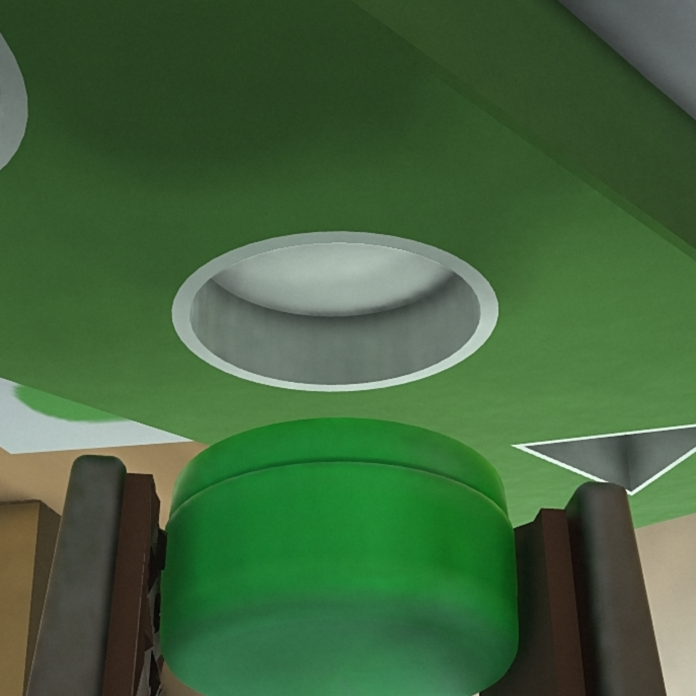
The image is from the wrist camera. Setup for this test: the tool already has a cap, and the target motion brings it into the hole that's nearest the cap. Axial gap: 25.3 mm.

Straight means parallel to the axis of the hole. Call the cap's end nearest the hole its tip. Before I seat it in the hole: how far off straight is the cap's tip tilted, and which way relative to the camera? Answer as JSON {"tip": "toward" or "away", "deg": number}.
{"tip": "away", "deg": 8}

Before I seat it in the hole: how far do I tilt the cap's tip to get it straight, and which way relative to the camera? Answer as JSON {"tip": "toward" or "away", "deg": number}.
{"tip": "toward", "deg": 8}

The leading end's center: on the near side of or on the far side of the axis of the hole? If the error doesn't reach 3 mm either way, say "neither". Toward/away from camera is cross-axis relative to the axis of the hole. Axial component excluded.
Near side

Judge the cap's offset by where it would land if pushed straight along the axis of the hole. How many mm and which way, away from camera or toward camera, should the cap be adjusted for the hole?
12.9 mm away from the camera.

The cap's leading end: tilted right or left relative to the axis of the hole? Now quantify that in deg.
0°
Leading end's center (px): (338, 505)
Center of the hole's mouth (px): (334, 322)
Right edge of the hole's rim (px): (479, 320)
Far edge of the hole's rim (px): (335, 384)
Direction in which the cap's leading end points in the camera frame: [0.00, -0.88, 0.48]
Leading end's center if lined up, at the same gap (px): (337, 548)
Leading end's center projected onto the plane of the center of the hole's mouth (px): (335, 256)
